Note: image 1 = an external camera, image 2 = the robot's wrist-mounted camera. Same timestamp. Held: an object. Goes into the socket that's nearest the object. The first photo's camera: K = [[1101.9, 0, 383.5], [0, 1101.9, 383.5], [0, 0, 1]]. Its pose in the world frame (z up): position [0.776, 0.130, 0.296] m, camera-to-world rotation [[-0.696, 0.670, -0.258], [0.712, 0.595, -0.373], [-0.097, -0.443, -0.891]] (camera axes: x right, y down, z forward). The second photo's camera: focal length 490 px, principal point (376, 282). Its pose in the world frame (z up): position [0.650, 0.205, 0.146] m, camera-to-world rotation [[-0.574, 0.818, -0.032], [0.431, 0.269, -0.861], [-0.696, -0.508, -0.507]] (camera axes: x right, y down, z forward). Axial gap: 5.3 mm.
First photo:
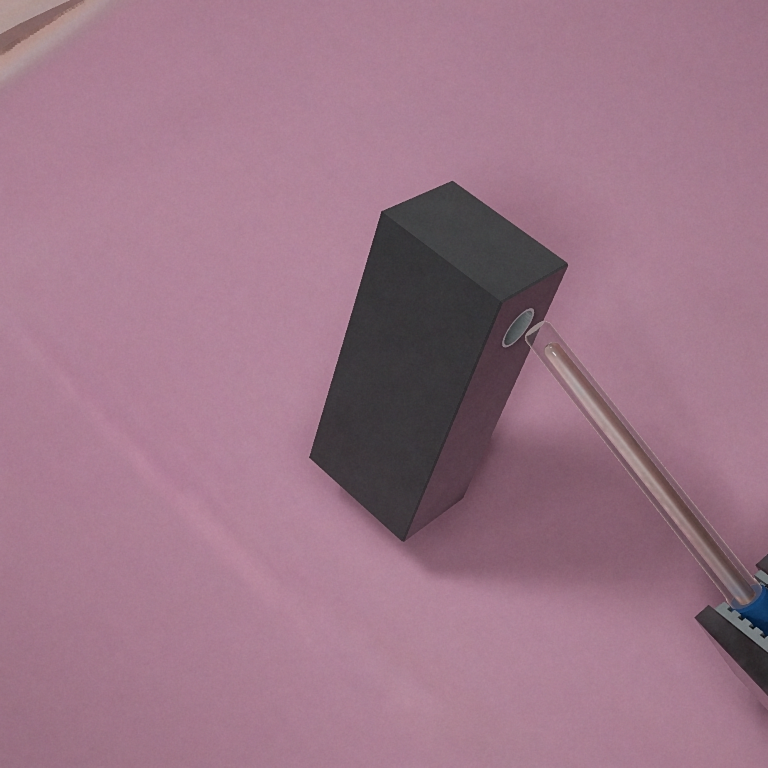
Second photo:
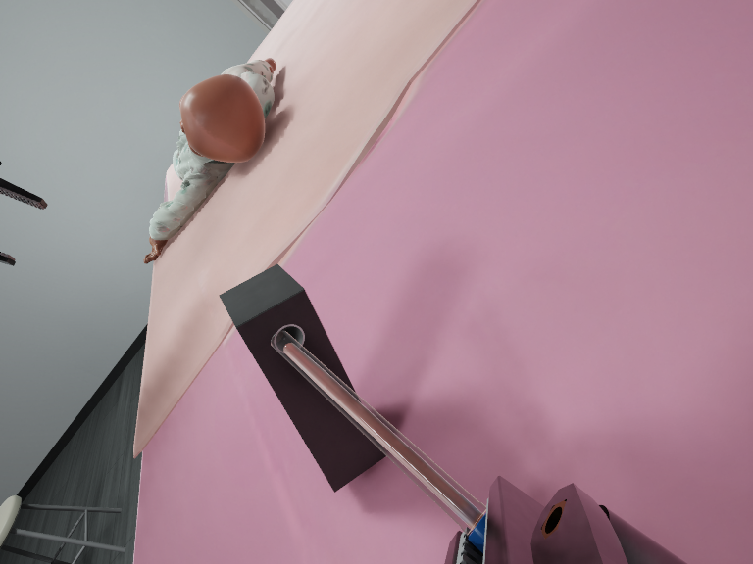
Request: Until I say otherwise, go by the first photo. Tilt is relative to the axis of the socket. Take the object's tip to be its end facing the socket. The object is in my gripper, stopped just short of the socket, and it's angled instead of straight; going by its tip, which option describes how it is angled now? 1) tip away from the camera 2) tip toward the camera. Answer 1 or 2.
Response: 2

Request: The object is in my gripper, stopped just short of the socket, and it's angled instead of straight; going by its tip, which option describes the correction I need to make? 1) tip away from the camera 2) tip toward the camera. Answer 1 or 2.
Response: 1

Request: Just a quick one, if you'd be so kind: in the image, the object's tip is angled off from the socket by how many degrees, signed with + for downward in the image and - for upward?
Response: -14°

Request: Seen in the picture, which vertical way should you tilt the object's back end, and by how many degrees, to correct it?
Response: Up, 14°

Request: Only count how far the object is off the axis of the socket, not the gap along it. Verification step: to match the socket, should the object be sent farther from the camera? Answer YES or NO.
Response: YES

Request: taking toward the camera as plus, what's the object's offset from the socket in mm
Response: +6 mm

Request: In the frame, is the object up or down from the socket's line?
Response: It's up from the line in the frame.
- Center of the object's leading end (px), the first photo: (534, 328)
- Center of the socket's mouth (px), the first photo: (518, 327)
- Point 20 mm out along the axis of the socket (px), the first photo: (584, 378)
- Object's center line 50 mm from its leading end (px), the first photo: (664, 493)
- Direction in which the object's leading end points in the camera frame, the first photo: [-0.63, -0.76, -0.16]
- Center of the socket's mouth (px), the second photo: (289, 339)
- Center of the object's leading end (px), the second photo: (277, 337)
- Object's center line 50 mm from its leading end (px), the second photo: (385, 436)
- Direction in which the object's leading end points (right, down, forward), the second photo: [-0.72, -0.53, 0.45]
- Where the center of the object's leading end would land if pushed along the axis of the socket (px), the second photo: (273, 331)
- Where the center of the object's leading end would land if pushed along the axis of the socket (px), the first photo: (517, 314)
